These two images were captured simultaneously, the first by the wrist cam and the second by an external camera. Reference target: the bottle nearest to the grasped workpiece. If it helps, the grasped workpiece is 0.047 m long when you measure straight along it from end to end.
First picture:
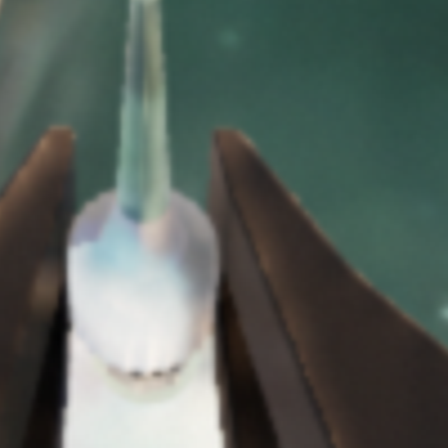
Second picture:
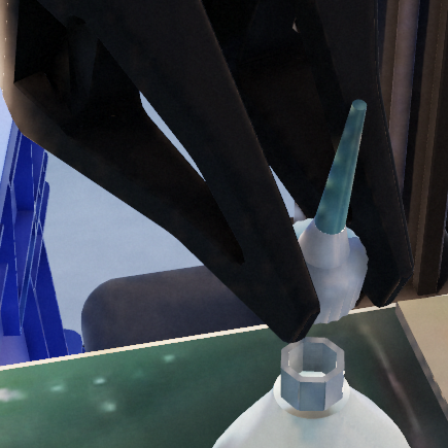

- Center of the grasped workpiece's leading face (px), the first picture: (142, 300)
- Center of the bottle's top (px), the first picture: (146, 324)
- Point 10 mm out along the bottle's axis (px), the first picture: (147, 300)
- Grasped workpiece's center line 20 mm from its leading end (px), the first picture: (142, 189)
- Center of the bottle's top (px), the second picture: (312, 359)
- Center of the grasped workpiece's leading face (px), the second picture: (313, 287)
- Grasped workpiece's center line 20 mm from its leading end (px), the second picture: (331, 216)
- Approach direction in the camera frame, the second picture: [-0.02, 0.74, 0.67]
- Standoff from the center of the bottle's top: 16.3 mm
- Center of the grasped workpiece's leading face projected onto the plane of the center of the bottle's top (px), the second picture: (311, 352)
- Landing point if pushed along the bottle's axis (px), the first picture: (141, 339)

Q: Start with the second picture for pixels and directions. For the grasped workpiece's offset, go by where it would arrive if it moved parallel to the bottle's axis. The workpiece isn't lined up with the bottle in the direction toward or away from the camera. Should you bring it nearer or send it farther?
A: Nearer

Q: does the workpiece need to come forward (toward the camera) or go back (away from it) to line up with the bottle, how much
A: forward, 1.7 mm

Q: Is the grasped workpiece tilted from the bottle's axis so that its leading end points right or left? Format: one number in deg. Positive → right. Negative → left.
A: -7

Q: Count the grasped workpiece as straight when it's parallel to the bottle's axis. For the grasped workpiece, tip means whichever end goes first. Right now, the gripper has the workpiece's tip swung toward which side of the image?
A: Left

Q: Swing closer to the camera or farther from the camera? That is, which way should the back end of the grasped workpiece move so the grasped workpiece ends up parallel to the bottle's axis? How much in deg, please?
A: 12° farther

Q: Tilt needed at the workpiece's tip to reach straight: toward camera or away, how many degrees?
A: Toward, 12°

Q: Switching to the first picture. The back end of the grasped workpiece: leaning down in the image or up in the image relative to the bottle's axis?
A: Up

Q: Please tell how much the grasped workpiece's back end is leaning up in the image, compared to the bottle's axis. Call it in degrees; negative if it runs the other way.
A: +14
